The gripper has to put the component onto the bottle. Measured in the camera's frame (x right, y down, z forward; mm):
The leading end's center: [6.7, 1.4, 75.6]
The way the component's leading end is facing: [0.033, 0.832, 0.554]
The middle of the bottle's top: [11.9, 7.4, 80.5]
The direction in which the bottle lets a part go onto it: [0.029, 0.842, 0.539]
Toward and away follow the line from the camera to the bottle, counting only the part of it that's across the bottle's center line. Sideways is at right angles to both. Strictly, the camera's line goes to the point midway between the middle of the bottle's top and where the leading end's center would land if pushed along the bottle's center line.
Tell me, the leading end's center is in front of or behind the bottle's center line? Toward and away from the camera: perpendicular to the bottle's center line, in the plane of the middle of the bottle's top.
in front
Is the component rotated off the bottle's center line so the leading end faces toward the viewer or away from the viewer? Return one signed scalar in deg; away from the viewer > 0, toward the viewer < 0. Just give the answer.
1
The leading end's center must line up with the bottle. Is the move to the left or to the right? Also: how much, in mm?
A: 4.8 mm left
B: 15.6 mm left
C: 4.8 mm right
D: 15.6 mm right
C
